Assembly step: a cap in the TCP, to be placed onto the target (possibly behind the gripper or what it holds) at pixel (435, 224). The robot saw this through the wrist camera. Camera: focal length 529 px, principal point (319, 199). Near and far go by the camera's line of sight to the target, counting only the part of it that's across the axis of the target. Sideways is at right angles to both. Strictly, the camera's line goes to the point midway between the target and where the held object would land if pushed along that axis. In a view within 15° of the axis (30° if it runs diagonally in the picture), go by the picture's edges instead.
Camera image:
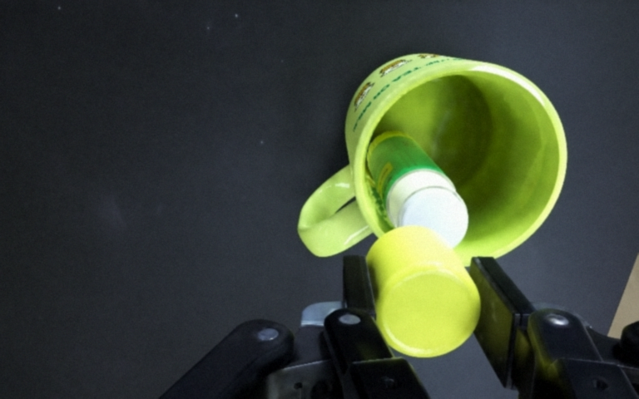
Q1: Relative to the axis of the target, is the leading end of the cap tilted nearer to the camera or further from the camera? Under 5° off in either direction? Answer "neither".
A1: neither
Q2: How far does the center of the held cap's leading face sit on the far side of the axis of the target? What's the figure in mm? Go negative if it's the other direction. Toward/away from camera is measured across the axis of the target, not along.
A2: 0.4
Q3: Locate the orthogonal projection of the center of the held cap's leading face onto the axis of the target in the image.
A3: (449, 249)
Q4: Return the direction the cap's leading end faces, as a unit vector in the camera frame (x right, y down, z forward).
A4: [-0.01, -0.29, 0.96]
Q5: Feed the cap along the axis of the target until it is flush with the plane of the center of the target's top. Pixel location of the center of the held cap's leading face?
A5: (399, 242)
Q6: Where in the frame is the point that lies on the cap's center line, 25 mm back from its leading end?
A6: (424, 305)
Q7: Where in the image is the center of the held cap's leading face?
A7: (410, 268)
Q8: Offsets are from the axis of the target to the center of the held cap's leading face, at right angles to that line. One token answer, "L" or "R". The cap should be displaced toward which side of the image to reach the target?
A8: R
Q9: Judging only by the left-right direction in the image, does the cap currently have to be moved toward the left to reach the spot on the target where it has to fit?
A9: No
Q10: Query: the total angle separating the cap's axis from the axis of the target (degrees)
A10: 1°
